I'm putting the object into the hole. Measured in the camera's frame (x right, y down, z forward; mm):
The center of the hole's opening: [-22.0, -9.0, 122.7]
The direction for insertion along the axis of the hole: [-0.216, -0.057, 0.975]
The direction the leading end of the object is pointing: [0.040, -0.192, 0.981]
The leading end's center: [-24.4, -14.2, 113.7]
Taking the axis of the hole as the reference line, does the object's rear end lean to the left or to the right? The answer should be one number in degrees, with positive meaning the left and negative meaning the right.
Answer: +15

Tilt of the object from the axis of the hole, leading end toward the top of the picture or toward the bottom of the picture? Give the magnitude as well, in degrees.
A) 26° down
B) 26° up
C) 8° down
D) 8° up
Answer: D

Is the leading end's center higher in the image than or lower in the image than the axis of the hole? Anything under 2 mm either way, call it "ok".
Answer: Higher

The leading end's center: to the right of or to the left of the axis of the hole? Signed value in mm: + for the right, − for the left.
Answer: -4.2
